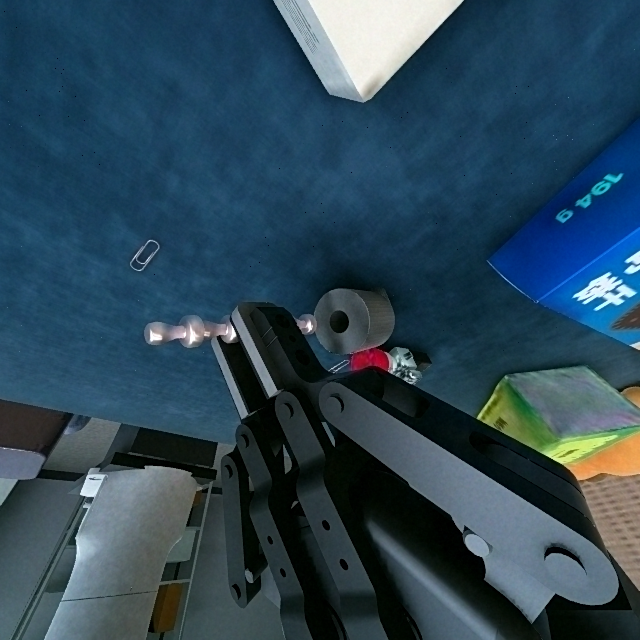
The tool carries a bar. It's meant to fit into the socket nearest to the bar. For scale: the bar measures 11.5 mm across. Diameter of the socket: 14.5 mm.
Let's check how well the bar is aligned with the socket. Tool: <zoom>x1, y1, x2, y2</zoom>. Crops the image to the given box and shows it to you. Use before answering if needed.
<zoom>270, 270, 370, 370</zoom>
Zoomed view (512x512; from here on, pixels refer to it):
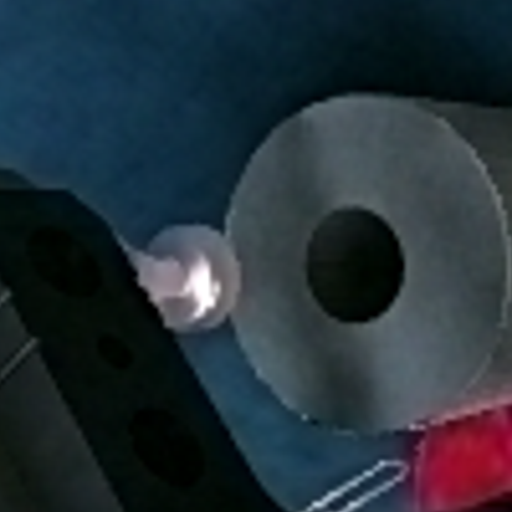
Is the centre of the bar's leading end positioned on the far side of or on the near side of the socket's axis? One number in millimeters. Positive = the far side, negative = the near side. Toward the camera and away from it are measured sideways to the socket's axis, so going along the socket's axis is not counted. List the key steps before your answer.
Leading end at (202, 277), socket at (353, 265)
Gap along the axis ≈ 24.2 mm
Pushed straight in, it lands at (327, 267)
Its miss has a component of 26.1 px to the far side
Scale that way ≈ 6.71 px/mm
Offset = 26.1 / 6.71 = 3.9 mm
Final answer: +3.9
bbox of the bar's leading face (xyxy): [162, 224, 243, 328]
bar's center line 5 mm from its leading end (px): (172, 278)
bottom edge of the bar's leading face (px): (205, 329)
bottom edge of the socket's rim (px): (357, 324)
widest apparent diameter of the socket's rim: 118 px
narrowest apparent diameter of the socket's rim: 98 px
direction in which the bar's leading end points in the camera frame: [0.61, -0.03, 0.79]
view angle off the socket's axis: 33°
